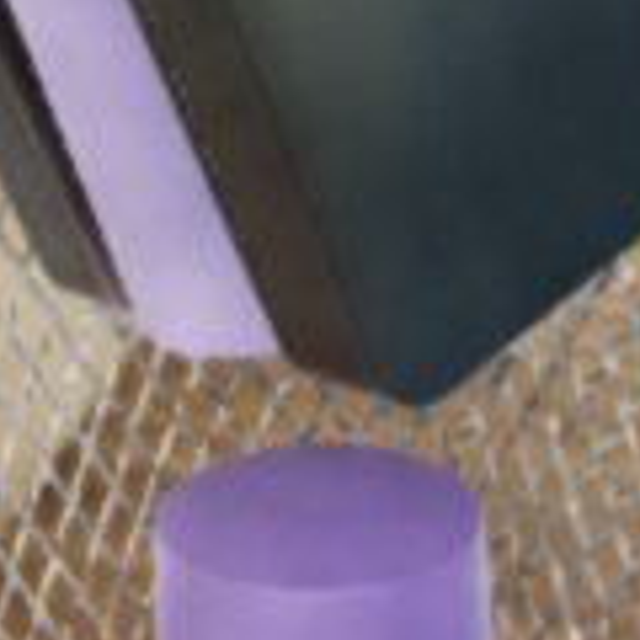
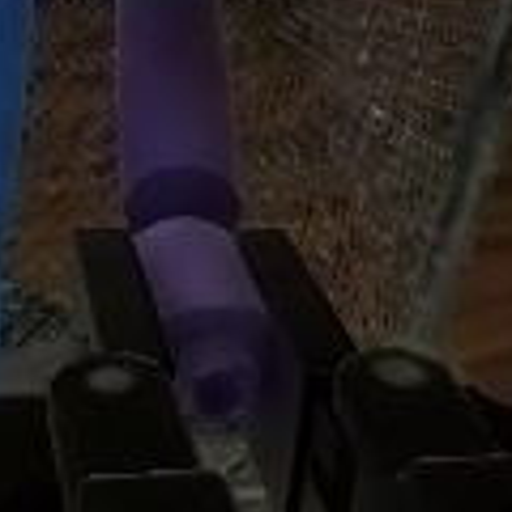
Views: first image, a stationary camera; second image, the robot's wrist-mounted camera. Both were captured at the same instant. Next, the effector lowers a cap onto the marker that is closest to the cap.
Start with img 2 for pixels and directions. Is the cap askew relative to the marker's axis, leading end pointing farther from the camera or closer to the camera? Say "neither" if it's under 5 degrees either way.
Farther
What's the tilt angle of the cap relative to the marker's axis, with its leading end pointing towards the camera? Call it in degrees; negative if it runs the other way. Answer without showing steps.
-10.4
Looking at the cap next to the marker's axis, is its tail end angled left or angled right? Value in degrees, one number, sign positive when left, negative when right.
-9.3
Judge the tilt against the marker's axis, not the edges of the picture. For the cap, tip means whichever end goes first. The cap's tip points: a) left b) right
a
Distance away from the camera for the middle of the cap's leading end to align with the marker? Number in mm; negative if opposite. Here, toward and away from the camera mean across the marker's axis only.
0.4
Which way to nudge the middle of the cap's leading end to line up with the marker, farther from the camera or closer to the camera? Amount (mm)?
0.4 mm farther
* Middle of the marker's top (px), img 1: [318, 509]
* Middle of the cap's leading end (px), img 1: [314, 281]
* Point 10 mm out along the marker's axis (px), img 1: [313, 306]
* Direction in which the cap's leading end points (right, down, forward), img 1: [0.29, 0.79, 0.54]
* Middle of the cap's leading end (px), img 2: [179, 268]
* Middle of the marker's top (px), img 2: [182, 211]
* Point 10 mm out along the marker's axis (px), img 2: [183, 262]
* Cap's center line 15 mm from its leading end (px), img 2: [200, 337]
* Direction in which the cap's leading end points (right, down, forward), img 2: [-0.03, -0.50, 0.86]
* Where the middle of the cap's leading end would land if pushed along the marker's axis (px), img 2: [178, 209]
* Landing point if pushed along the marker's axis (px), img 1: [318, 515]
